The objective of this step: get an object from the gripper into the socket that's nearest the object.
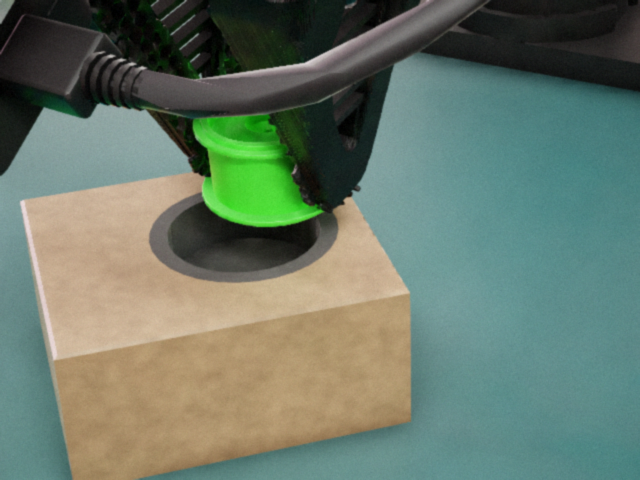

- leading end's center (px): [275, 190]
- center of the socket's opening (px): [243, 230]
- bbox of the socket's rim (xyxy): [167, 192, 320, 272]
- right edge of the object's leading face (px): [346, 183]
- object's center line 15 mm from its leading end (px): [269, 136]
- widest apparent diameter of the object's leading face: 143 px
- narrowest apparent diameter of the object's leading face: 77 px
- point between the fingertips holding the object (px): [280, 177]
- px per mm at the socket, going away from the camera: 2.2
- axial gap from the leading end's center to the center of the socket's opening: 6.1 mm
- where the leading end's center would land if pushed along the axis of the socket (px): [276, 212]
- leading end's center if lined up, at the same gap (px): [242, 208]
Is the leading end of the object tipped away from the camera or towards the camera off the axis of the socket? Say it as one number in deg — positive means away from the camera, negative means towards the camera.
+3
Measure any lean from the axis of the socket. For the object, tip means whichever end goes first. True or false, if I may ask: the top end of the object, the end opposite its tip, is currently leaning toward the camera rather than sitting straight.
True
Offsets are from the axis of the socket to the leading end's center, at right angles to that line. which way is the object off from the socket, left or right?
right
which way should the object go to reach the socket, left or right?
left
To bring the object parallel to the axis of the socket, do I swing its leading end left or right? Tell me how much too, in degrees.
2° left
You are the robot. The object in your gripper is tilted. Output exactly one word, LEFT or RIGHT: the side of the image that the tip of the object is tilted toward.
RIGHT
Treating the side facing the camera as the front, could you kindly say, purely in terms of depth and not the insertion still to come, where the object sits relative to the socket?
Behind it
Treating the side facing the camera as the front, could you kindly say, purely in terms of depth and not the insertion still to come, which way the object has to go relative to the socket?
Toward the front
